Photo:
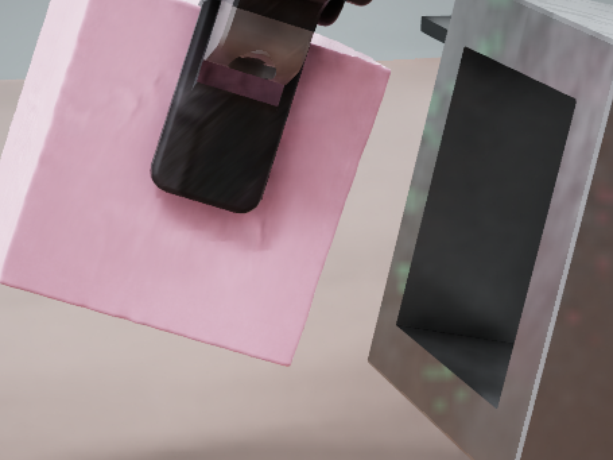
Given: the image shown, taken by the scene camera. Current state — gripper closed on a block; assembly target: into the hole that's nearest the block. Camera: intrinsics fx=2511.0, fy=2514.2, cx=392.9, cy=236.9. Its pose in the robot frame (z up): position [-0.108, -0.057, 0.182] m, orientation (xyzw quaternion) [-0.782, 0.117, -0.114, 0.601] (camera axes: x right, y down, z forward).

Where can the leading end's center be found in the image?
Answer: (316, 196)

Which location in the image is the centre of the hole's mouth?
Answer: (480, 219)

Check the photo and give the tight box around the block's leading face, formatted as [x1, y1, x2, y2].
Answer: [244, 36, 396, 373]

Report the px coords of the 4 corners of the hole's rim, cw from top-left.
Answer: (465, 42), (576, 100), (497, 412), (395, 324)

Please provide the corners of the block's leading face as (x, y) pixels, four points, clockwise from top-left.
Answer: (334, 36), (396, 71), (295, 373), (244, 307)

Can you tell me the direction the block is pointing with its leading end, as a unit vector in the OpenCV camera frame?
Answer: [0.92, 0.28, 0.27]

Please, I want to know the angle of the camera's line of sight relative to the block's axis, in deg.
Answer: 76 deg

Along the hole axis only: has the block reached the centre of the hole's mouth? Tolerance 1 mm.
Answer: No

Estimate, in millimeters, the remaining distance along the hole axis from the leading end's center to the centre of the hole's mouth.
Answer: 32 mm

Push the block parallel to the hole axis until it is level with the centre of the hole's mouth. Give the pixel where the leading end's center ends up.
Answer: (457, 221)

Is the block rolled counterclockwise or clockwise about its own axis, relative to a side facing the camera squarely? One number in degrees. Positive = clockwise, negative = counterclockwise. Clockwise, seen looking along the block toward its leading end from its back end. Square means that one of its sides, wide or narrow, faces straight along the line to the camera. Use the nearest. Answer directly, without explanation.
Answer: 6

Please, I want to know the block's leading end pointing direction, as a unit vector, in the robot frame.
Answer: [0.94, -0.12, -0.30]

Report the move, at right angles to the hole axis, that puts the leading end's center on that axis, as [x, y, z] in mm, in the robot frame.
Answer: [0.7, -11.4, 3.2]

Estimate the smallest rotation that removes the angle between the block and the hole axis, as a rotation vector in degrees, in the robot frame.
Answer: [1, -6, 7]

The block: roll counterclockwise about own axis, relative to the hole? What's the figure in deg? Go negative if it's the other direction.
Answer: 2

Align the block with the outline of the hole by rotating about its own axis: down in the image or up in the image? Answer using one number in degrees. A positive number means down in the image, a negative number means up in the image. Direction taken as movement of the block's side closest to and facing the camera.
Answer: 2

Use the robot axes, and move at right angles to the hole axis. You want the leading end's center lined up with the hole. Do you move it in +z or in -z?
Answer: +z

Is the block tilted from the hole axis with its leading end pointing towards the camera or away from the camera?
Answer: Towards

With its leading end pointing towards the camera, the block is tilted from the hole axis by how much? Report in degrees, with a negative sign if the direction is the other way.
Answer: 6

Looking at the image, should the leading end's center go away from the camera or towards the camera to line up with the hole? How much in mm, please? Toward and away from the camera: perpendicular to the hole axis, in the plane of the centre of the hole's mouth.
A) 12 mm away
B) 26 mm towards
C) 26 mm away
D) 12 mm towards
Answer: D

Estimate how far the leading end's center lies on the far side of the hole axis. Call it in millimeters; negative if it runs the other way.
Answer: 12

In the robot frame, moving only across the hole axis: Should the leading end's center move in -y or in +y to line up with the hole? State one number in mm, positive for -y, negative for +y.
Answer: 11
